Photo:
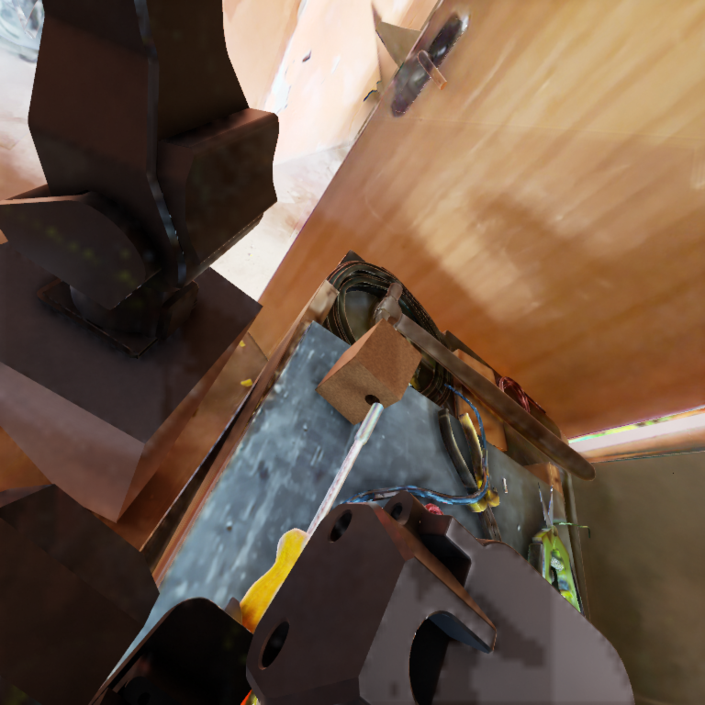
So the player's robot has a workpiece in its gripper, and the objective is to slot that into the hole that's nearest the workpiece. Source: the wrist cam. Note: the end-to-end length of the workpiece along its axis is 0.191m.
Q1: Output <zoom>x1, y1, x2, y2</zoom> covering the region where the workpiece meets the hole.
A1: <zoom>320, 360, 420, 460</zoom>
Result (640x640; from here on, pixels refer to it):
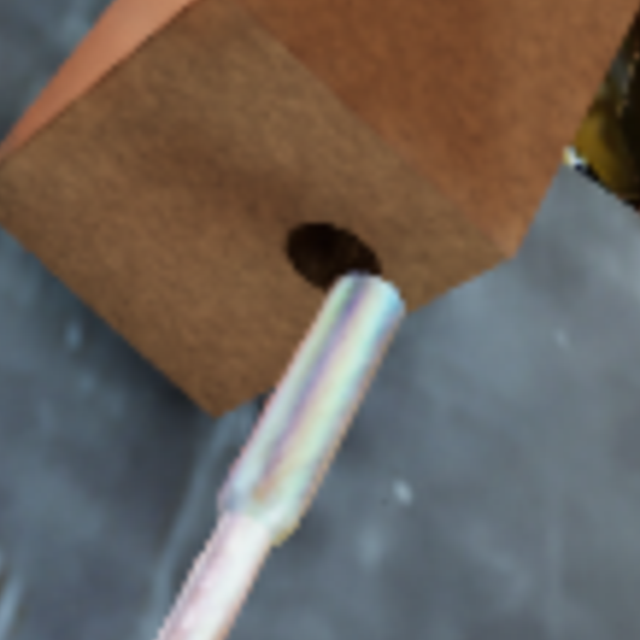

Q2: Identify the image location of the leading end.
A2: [370, 297]

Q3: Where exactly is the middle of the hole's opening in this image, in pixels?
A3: [332, 259]

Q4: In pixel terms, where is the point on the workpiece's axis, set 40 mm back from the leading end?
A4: [217, 572]

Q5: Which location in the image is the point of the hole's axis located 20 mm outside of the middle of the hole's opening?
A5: [261, 380]

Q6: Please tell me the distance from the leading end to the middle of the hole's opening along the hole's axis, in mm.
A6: 7.1 mm

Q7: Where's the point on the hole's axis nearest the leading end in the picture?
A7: [308, 301]

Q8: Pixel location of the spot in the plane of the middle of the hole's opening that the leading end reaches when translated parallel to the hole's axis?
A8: [393, 255]

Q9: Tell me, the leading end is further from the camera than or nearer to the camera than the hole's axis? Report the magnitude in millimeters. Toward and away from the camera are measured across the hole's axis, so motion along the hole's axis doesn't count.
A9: nearer, 6.6 mm

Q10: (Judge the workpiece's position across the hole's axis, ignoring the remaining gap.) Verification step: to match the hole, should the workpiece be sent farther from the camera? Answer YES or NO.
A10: YES

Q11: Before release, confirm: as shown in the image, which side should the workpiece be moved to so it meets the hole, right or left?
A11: Left

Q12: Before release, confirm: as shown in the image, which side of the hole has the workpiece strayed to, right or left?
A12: Right
